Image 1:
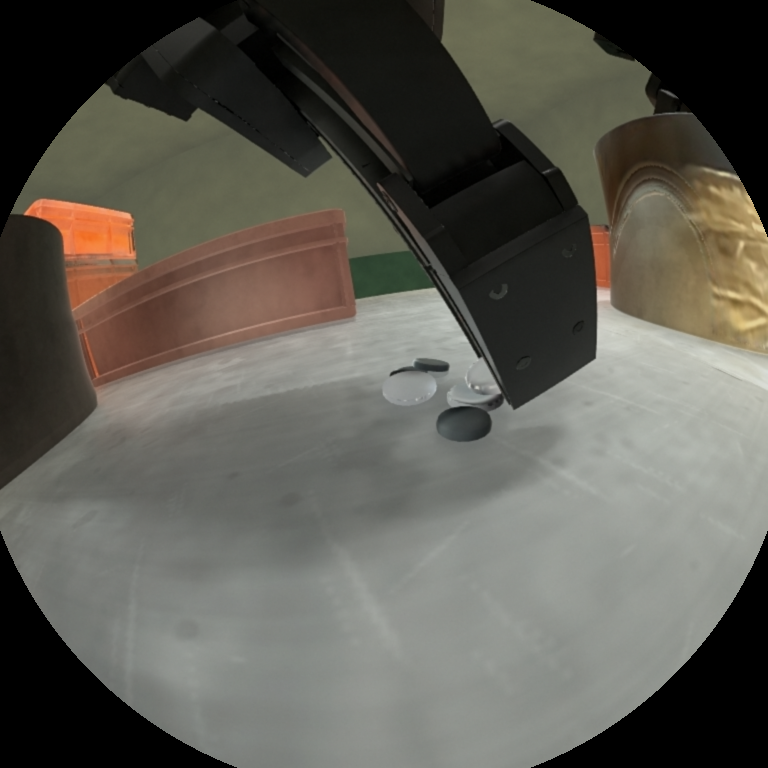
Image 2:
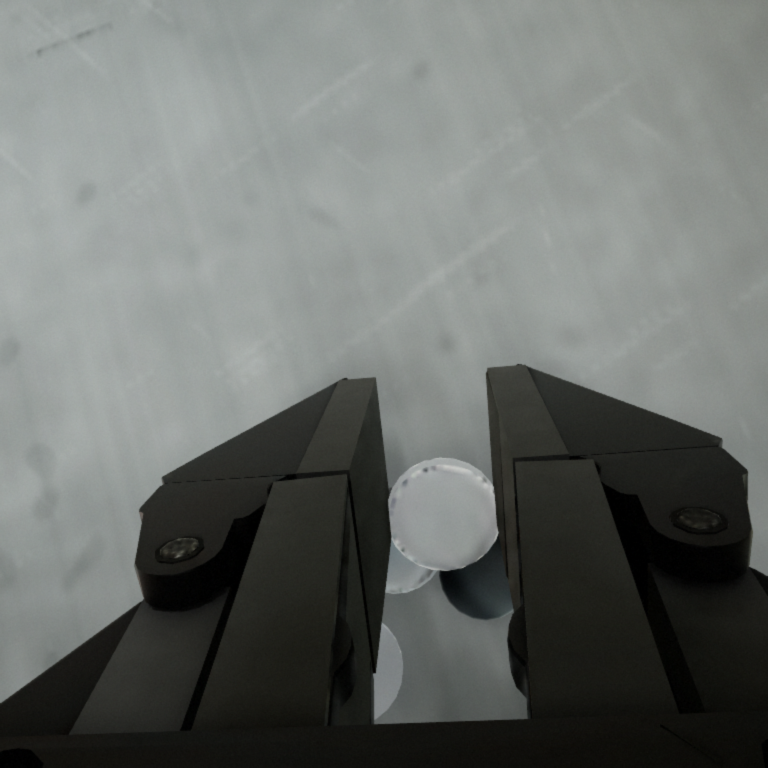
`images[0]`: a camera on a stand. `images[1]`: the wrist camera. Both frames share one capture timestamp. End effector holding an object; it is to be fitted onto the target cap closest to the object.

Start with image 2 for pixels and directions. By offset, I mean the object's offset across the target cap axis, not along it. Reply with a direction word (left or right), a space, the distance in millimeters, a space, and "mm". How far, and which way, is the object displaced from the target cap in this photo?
right 10 mm
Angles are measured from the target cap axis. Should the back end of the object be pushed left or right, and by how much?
Left, 6°
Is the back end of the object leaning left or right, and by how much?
Right, 6°
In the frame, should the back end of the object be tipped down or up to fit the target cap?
up
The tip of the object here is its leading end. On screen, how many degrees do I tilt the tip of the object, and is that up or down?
19°, down
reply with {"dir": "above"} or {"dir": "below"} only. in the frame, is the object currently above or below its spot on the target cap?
{"dir": "above"}
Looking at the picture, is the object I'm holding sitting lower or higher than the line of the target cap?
higher
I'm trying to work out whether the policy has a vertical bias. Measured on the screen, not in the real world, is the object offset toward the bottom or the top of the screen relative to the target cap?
Top
